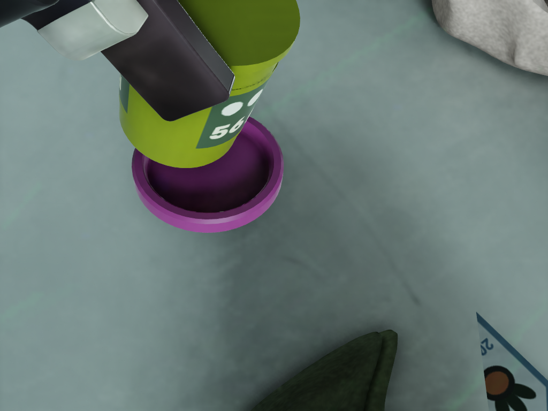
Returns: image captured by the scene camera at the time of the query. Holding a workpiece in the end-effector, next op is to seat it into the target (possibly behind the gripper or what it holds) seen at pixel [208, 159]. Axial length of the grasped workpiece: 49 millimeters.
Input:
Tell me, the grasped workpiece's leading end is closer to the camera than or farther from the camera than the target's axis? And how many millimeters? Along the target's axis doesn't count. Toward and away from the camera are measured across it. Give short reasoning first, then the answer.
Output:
Leading end at (178, 121), target at (208, 159)
Gap along the axis ≈ 12.4 mm
Pushed straight in, it lands at (180, 147)
Its miss has a component of 13.1 px farther from the camera
Scale that way ≈ 2.32 px/mm
Offset = 13.1 / 2.32 = 5.6 mm
Answer: 5.6 mm farther

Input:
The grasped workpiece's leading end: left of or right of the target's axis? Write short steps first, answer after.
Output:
Leading end at (178, 121), target at (208, 159)
Gap along the axis ≈ 12.4 mm
Pushed straight in, it lands at (180, 147)
Its miss has a component of 27.5 px left
Scale that way ≈ 3.02 px/mm
Offset = 27.5 / 3.02 = 9.1 mm
Answer: Left

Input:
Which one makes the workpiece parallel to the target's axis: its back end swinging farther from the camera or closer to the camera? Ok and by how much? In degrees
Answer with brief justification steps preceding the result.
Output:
If it were straight, the workpiece would be seen about 43° from end-on
It's seen about 40° from end-on
Its back end leans 43 - 40 = 3° closer to the camera, so its leading end points farther from the camera
Answer: 3° farther
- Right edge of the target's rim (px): (272, 156)
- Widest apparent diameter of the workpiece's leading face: 119 px
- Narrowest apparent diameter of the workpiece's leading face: 89 px
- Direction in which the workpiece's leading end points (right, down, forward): [-0.30, 0.51, 0.81]
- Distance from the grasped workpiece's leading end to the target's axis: 10.7 mm
